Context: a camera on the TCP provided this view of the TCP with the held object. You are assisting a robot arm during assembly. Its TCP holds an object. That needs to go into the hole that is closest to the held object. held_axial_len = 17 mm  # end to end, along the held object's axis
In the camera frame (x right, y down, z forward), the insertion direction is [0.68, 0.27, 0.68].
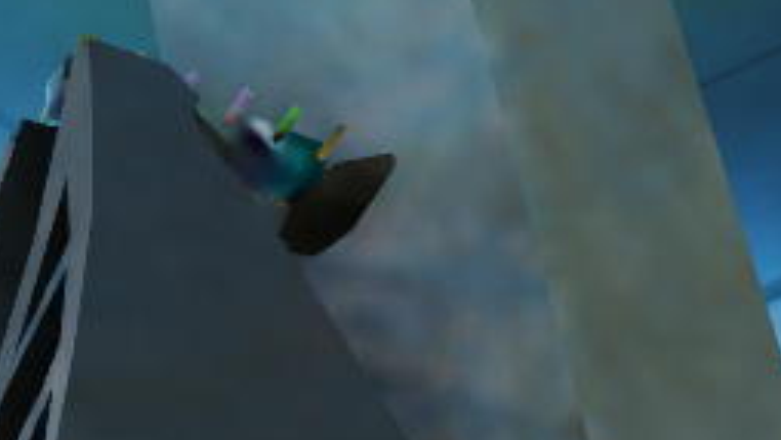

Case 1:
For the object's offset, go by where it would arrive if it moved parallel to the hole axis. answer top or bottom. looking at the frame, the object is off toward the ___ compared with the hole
top

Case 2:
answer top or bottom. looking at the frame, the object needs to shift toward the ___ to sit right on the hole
bottom

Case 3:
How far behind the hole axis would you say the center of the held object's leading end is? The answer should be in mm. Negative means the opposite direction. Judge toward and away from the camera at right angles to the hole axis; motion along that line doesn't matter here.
0.6

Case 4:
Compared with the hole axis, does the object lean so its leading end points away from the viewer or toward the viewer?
Toward

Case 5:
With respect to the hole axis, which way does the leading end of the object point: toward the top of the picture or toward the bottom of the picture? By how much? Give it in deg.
Down, 8 deg

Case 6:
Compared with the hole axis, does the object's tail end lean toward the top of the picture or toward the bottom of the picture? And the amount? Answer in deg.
Up, 8 deg
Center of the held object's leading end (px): (325, 173)
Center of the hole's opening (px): (335, 203)
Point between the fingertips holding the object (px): (206, 106)
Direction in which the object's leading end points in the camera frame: [0.80, 0.39, 0.46]
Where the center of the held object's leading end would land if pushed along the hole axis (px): (333, 174)
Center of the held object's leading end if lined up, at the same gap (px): (326, 201)
